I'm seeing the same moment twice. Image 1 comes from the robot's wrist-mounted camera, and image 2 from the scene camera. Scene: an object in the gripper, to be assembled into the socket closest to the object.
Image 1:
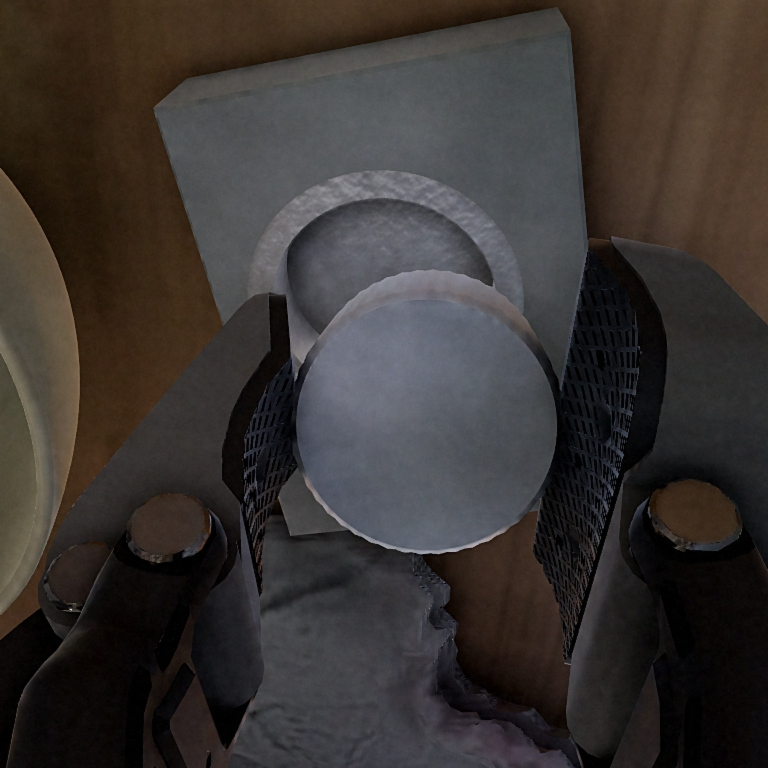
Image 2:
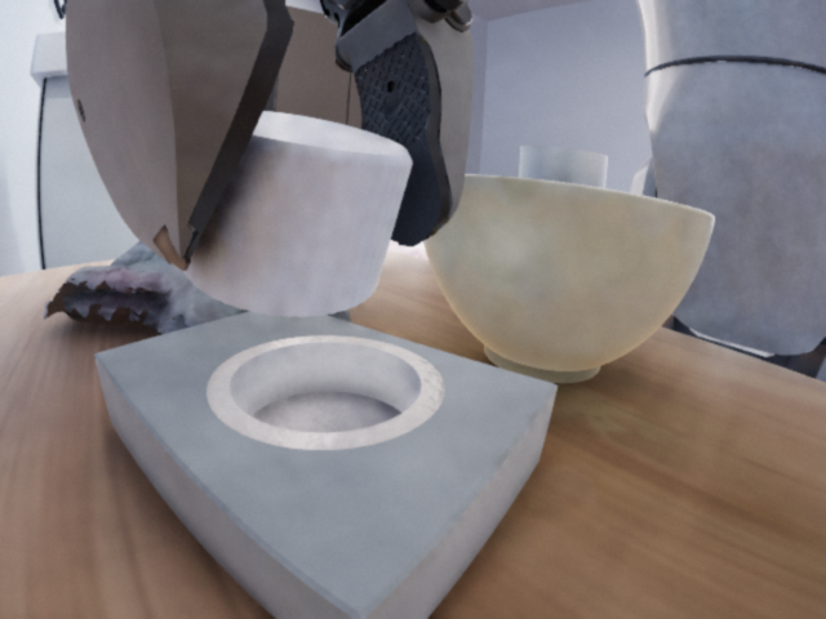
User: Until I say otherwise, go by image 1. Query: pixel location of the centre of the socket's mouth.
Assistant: (384, 305)
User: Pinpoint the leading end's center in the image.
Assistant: (429, 386)
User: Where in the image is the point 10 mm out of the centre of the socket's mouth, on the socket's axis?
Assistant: (379, 331)
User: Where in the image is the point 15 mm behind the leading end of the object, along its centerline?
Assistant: (426, 411)
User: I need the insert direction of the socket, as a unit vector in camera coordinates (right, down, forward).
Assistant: [0.07, -0.52, 0.85]
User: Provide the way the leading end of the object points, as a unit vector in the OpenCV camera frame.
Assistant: [0.07, -0.23, 0.97]
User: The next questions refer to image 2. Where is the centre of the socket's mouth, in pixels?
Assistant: (325, 378)
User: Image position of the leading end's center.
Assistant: (280, 259)
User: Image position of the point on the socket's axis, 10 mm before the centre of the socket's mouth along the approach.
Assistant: (324, 333)
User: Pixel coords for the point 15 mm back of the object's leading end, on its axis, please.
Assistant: (294, 179)
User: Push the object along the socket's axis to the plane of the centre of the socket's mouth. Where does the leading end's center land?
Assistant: (286, 387)
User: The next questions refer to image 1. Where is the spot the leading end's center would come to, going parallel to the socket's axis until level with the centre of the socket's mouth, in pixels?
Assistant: (433, 311)
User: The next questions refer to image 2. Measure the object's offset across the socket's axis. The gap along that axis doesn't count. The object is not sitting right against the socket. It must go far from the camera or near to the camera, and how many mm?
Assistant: Far from the camera, by 4 mm.
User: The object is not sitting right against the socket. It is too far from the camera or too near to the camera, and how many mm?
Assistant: Too near to the camera, by 4 mm.
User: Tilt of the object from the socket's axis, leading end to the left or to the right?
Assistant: Left
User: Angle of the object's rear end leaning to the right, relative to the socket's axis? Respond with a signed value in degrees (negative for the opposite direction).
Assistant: 9
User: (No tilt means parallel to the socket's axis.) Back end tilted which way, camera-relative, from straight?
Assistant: Toward the camera.
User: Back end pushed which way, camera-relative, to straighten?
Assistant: Away from the camera.
